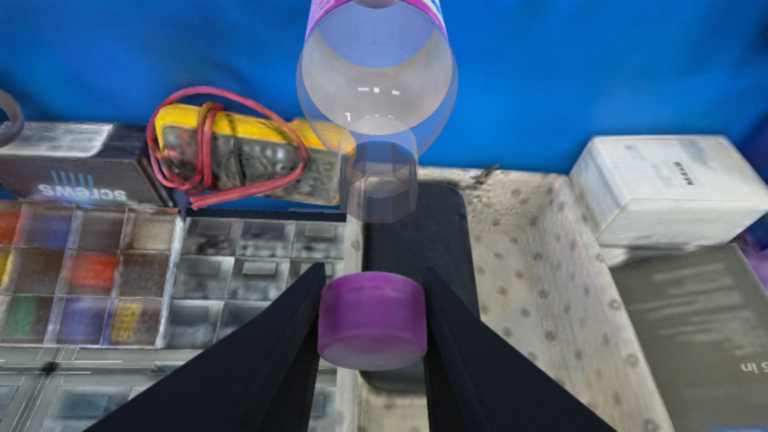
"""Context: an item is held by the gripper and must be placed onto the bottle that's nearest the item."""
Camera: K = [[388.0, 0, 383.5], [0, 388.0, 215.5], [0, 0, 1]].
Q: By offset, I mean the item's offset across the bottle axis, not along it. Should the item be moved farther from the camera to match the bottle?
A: No

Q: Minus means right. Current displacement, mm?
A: 1.8 mm
